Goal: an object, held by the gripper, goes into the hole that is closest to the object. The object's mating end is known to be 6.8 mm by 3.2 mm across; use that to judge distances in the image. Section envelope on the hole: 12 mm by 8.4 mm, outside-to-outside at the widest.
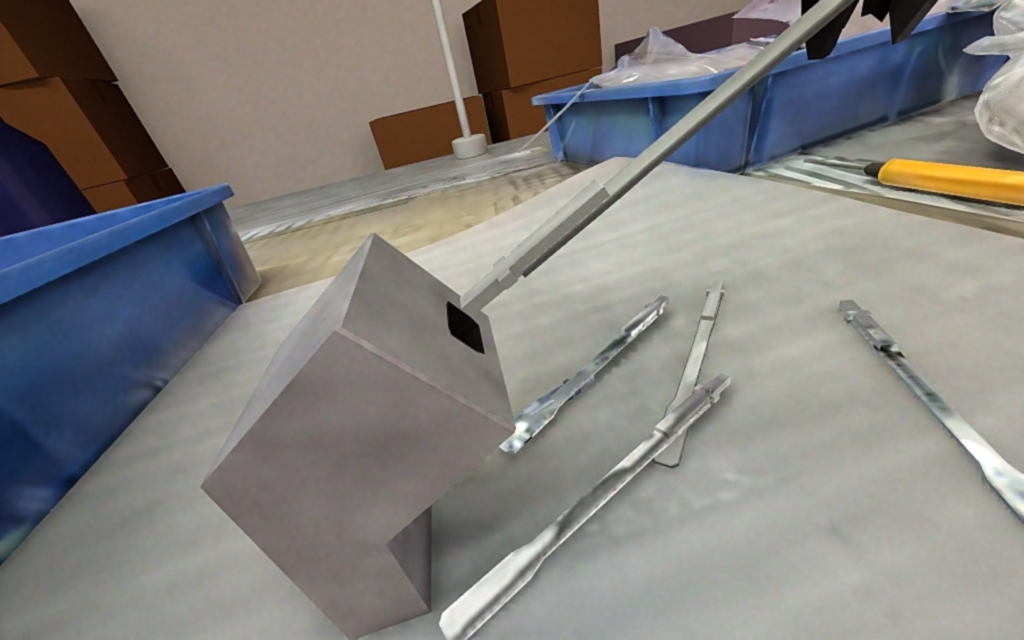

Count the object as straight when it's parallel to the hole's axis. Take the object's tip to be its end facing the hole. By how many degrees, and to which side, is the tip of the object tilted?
5° to the left
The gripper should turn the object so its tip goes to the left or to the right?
So the tip goes to the right.
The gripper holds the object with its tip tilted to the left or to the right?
The tip is tilted to the left.
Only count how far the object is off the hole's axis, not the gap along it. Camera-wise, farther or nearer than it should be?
Nearer
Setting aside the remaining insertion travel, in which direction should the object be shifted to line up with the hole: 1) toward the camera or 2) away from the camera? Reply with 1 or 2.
2
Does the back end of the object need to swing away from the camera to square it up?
No
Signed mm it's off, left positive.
2.5 mm
